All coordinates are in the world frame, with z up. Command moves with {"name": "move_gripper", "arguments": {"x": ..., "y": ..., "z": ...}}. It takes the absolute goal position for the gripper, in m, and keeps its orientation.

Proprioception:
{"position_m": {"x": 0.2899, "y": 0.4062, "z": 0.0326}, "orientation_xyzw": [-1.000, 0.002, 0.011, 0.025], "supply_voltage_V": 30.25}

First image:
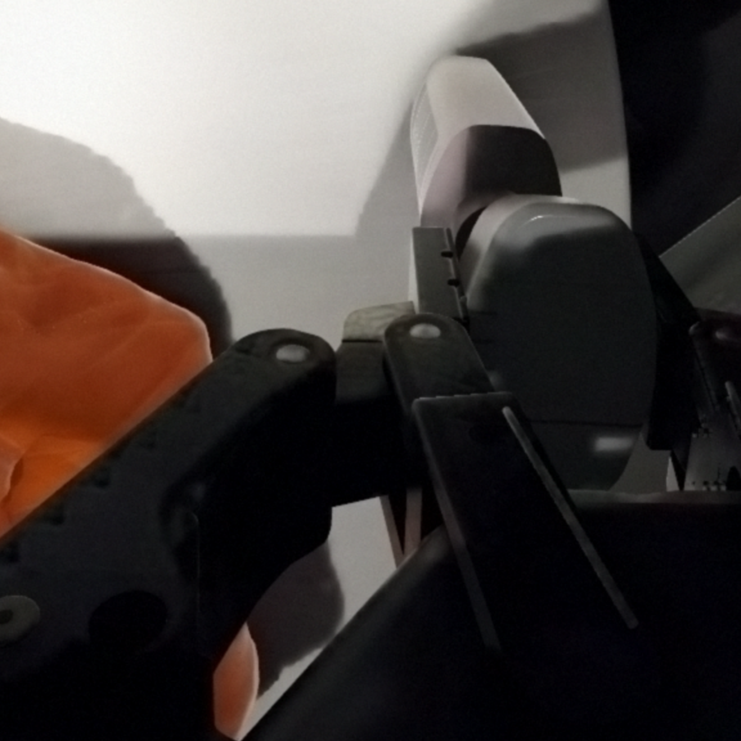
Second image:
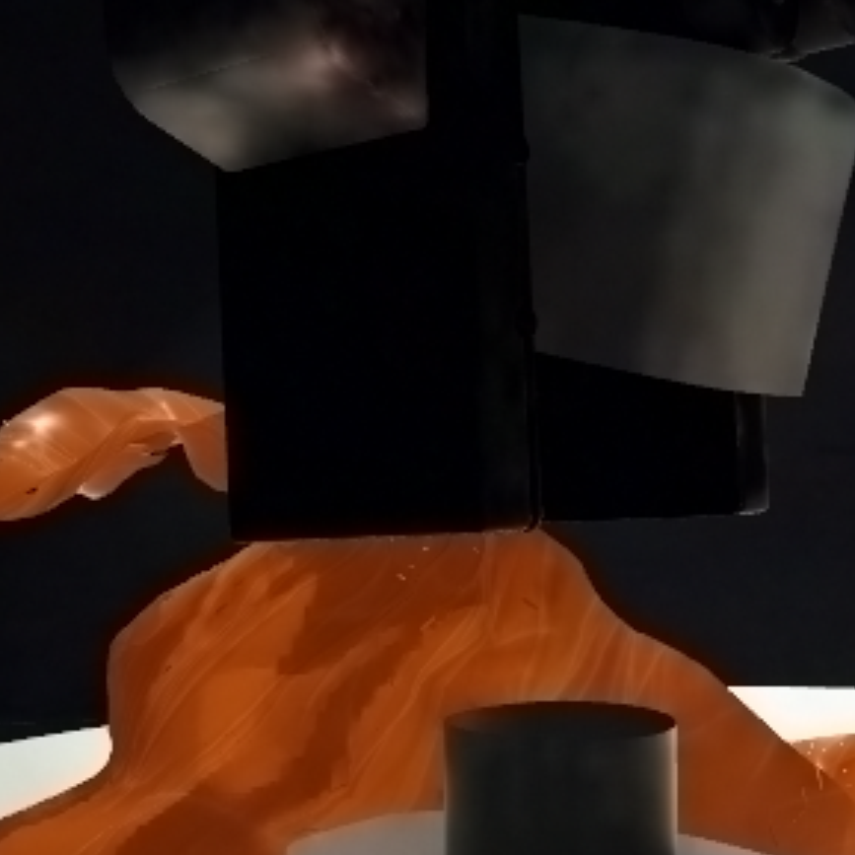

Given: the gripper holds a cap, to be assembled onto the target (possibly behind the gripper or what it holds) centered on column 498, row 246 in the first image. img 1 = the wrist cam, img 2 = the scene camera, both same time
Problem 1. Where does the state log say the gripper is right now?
{"x": 0.2899, "y": 0.4062, "z": 0.0326}
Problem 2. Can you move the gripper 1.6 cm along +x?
{"name": "move_gripper", "arguments": {"x": 0.3059, "y": 0.4062, "z": 0.0326}}
